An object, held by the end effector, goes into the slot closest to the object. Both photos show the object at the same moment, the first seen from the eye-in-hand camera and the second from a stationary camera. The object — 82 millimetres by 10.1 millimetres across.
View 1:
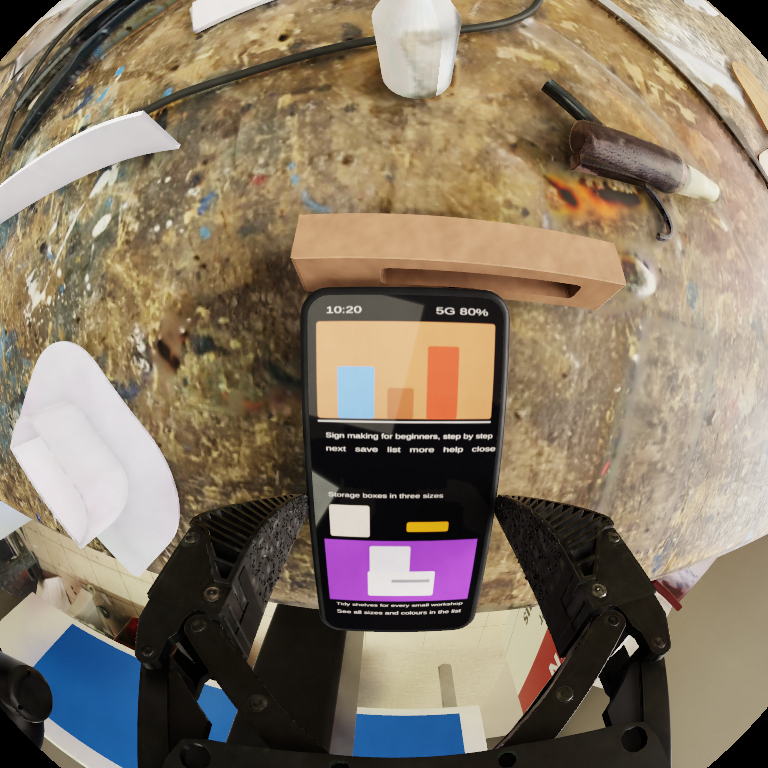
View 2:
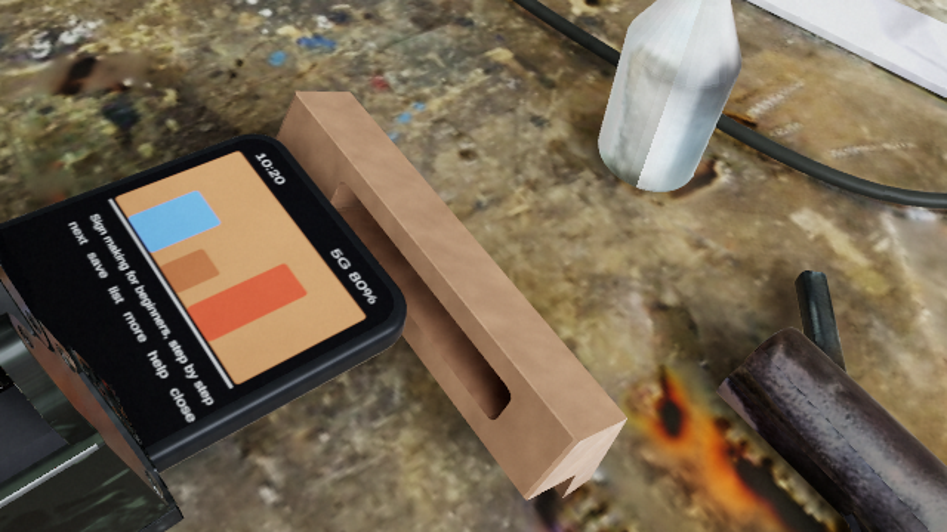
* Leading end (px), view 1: (406, 287)
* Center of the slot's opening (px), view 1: (485, 281)
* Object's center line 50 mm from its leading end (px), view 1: (404, 414)
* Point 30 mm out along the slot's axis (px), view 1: (491, 353)
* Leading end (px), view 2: (340, 222)
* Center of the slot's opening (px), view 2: (412, 293)
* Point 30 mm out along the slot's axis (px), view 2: (325, 311)
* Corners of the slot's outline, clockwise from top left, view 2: (341, 177), (514, 396), (492, 423), (327, 207)
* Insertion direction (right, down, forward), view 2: [0.67, -0.13, 0.73]
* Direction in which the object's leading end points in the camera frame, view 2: [0.78, -0.41, 0.47]
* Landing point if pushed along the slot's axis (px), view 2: (350, 221)
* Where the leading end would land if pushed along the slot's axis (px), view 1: (406, 279)
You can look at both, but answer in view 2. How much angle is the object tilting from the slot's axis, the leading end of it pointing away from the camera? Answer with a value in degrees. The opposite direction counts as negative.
-17
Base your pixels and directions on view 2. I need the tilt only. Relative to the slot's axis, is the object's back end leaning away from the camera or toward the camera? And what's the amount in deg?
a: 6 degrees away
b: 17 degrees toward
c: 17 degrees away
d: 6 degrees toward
c
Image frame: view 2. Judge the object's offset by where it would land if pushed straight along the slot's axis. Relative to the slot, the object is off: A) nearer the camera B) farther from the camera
B
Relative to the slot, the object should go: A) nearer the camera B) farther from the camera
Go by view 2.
A
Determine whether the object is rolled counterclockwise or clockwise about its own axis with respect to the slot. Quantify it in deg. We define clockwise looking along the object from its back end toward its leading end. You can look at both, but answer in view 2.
0 degrees
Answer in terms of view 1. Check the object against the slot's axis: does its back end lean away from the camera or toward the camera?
Away
